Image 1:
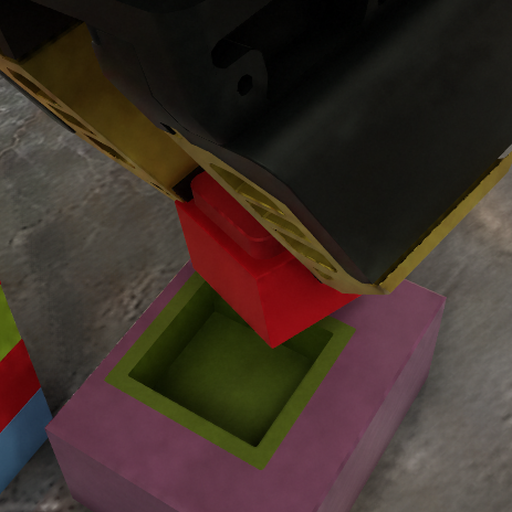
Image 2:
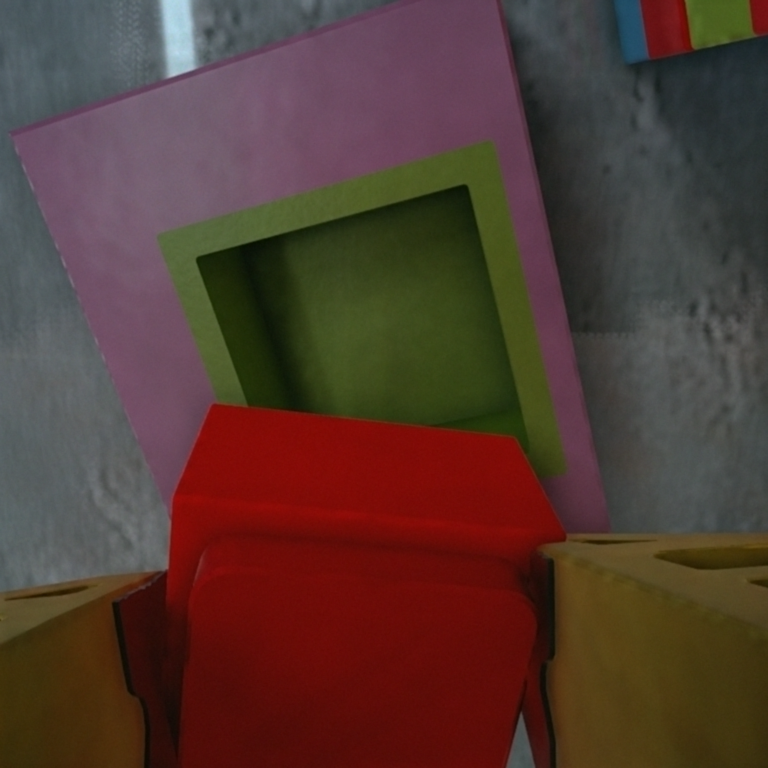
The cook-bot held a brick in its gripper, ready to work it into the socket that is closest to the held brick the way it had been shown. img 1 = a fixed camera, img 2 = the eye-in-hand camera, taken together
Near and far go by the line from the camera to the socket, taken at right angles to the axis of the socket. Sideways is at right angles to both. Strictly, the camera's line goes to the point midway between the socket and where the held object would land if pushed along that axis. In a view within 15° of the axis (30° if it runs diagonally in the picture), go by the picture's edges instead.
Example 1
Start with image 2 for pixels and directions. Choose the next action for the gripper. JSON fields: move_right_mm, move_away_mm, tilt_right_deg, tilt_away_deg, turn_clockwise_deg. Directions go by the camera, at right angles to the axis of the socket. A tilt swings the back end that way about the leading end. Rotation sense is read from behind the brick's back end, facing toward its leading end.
{"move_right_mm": -6.3, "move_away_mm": -16.7, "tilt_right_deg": -11, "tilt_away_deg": 5, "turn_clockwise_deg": -24}
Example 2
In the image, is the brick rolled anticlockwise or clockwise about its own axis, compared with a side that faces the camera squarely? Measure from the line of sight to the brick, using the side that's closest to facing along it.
Clockwise
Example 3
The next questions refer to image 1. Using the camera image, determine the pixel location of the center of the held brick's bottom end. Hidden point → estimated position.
(292, 270)
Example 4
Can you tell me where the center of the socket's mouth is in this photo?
(231, 354)
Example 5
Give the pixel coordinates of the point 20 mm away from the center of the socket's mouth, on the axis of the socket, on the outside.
(227, 298)
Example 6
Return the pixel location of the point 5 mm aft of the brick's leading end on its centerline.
(289, 252)
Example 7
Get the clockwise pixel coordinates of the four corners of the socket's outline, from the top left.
(211, 273), (334, 333), (256, 448), (127, 375)
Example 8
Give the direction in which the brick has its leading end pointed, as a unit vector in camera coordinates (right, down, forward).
[0.19, 0.75, 0.64]
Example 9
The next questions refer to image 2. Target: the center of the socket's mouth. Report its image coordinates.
(365, 356)
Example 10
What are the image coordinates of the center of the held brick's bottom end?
(347, 551)
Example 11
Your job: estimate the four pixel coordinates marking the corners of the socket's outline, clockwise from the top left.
(194, 257), (467, 182), (531, 452), (281, 499)
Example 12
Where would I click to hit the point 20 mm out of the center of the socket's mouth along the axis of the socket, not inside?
(329, 426)
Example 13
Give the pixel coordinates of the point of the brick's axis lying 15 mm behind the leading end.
(349, 644)
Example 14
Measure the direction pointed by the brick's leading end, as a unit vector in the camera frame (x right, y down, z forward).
[-0.06, -0.35, 0.93]
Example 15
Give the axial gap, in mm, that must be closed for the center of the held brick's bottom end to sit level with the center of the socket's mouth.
14 mm
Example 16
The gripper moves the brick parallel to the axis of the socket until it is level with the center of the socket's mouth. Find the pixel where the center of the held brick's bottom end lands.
(367, 491)
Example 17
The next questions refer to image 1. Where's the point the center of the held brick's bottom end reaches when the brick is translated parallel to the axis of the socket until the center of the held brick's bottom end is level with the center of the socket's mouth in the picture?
(291, 308)
